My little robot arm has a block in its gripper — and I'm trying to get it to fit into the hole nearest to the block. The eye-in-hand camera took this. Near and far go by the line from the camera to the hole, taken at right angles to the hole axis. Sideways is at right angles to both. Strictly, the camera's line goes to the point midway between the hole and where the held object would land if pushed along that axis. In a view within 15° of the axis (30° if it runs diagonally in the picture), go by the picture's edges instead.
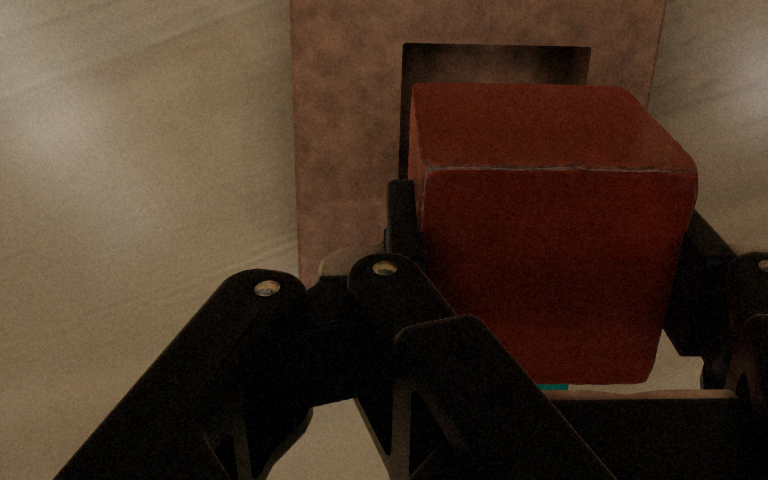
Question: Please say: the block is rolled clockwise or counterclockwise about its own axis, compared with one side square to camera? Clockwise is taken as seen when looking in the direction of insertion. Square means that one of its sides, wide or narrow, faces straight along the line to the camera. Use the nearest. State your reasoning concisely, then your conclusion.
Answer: Across its leading end, its midline runs from [407, 177] to [606, 180]
Square to the camera, that would run from [414, 214] to [604, 142]
So it's rolled about 24° clockwise
So: clockwise
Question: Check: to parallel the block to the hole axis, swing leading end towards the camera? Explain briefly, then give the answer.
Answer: Leading end at [507, 179]
50 mm back along its center line: [547, 286]
If it were straight, that would be at [543, 272]
The difference has a component of 15.4 px away from the camera
At about 4.51 px/mm, that's 15.4 / 4.51 = 3.4 mm
Its back end leans asin(3.4 / 50) = 4° that way, so its leading end points towards the camera
So: no
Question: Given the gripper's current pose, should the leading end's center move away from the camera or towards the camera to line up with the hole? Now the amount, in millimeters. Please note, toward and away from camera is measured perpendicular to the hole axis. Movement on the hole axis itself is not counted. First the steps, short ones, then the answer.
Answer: Leading end at [507, 179], hole at [489, 134]
Gap along the axis ≈ 29.4 mm
Pushed straight in, it lands at [492, 143]
Its miss has a component of 8.9 px away from the camera
Scale that way ≈ 3.29 px/mm
Offset = 8.9 / 3.29 = 2.7 mm
So: towards, 2.7 mm
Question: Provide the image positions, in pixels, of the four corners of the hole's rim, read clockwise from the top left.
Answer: [402, 42], [591, 46], [567, 218], [397, 214]
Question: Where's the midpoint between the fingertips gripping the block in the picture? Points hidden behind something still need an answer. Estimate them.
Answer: [520, 211]
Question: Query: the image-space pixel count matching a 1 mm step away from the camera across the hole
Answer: 3.3
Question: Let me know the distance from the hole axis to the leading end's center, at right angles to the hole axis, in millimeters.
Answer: 2.7 mm
